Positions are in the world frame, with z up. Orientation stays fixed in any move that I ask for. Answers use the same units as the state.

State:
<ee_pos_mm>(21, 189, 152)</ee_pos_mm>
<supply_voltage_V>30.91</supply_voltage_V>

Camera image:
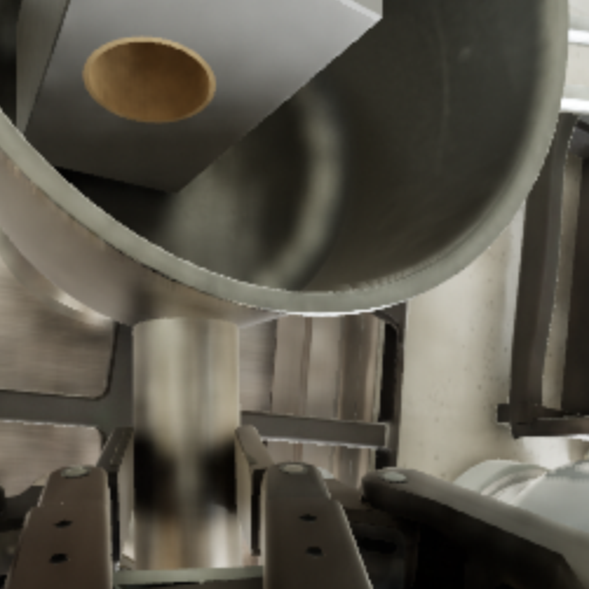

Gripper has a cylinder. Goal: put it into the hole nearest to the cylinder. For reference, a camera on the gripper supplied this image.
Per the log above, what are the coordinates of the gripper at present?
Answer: (21, 189, 152)
